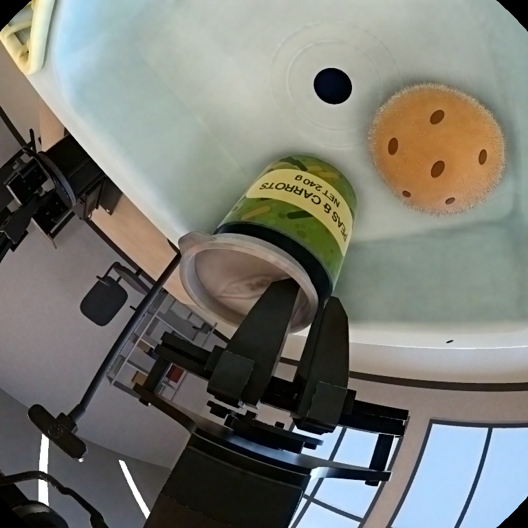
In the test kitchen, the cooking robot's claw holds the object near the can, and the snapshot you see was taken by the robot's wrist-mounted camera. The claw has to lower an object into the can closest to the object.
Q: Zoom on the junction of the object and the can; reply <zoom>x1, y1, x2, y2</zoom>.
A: <zoom>150, 160, 360, 370</zoom>
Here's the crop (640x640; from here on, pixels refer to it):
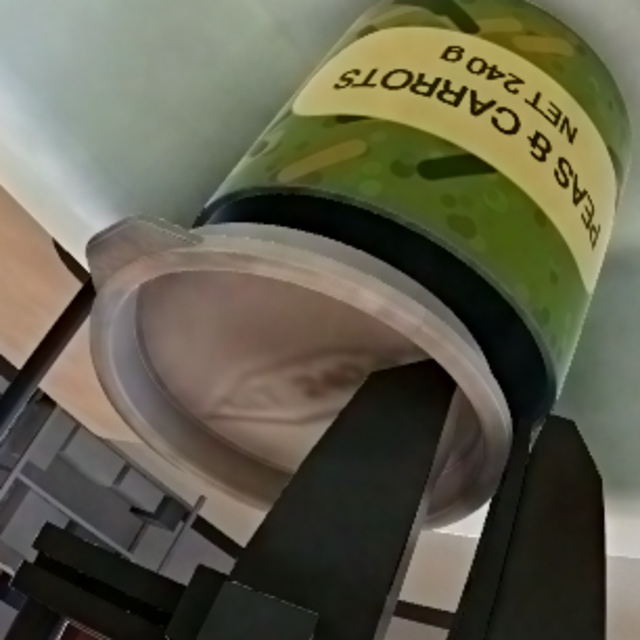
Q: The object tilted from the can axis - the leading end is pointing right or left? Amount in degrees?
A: Left, 7°
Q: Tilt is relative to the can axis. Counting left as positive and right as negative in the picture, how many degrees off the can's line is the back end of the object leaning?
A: -7°
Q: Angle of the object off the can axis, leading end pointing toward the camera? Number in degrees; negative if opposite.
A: -11
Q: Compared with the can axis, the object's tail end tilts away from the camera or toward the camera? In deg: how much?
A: Toward, 11°
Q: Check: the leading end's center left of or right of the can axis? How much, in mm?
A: Left, 4.9 mm
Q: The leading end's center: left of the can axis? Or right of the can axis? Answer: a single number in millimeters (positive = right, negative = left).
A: -4.9
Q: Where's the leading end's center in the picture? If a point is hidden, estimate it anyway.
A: (305, 374)
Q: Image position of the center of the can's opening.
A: (361, 338)
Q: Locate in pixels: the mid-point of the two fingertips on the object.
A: (483, 430)
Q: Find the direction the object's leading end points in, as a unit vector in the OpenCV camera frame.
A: [0.26, -0.71, 0.65]
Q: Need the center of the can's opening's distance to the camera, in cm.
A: 11.5 cm
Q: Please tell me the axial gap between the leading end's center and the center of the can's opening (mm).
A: 9.5 mm
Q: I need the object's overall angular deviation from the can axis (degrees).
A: 13°
